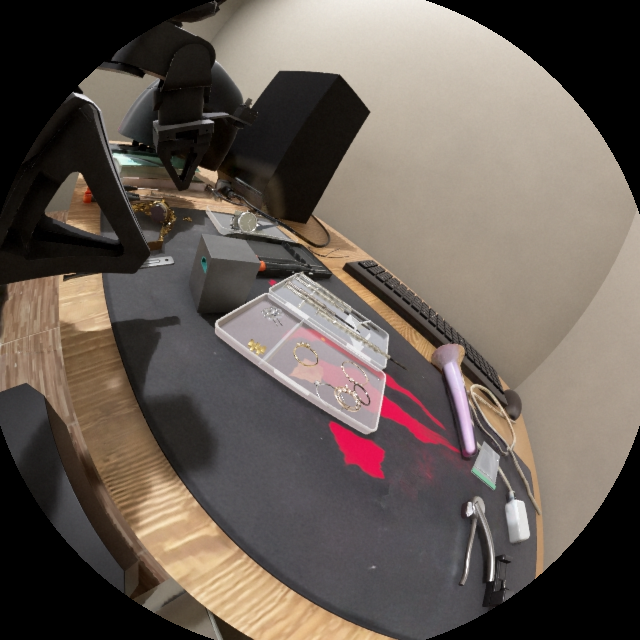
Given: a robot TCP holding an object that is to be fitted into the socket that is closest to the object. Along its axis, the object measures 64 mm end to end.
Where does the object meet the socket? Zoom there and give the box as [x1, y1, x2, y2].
[120, 190, 230, 300]
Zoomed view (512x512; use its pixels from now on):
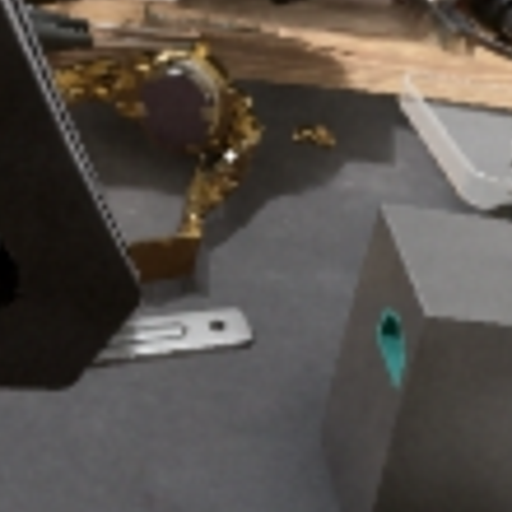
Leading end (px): [248, 326]
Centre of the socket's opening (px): [392, 340]
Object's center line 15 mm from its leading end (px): [132, 340]
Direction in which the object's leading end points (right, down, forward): [0.60, -0.21, 0.77]
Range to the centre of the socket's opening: 14.5 cm
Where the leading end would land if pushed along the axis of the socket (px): [397, 337]
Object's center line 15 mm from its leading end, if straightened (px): [131, 320]
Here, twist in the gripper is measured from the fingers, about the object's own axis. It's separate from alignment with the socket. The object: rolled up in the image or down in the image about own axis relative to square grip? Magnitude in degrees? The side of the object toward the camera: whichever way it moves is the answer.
Unclear from this view: probably between 4° up and 33° down. I'd look again from closer, or from another side.
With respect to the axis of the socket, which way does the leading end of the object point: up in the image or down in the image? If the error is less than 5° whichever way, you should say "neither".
Up
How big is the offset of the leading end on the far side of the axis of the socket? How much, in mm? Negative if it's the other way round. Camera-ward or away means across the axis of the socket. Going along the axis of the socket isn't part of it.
-2
